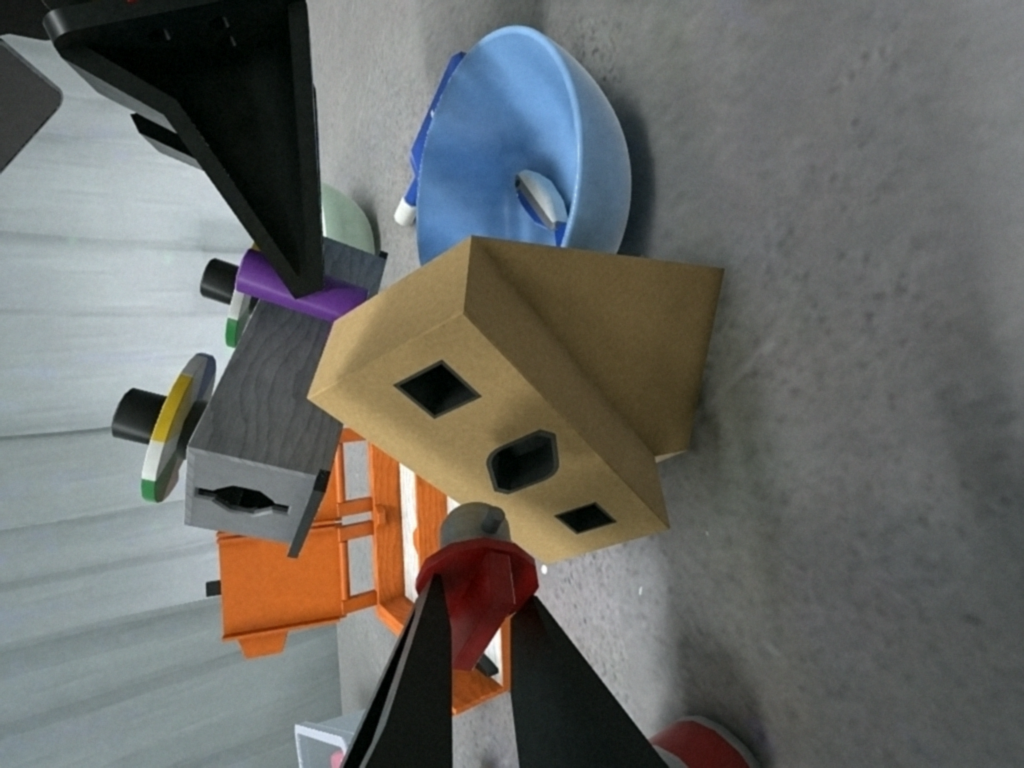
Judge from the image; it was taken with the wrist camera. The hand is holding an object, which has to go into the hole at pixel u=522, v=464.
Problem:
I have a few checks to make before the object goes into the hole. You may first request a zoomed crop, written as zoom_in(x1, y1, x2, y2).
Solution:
zoom_in(250, 280, 710, 740)
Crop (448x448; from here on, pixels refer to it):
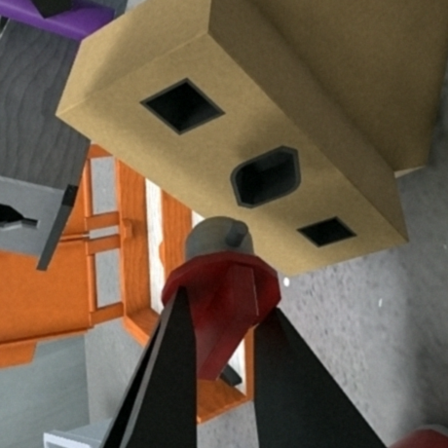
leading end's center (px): [218, 235]
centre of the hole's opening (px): [265, 179]
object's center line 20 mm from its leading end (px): [222, 304]
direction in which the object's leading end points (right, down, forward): [-0.11, -0.55, 0.83]
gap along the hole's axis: 22.5 mm
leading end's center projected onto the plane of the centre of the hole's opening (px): [222, 163]
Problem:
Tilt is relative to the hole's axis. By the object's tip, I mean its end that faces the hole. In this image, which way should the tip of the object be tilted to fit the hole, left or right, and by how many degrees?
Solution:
Right, 6 degrees
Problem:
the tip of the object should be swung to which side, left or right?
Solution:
right
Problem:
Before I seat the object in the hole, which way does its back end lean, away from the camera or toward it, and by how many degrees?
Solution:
Toward the camera, by 14 degrees.
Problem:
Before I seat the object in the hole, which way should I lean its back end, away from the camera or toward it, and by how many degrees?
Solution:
Away from the camera, by 14 degrees.
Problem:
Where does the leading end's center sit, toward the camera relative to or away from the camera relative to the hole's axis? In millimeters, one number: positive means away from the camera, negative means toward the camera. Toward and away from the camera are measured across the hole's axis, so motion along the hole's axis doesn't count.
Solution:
-7.7
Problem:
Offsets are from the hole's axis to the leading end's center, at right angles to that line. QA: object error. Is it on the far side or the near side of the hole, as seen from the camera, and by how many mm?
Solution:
Near side, 7.7 mm
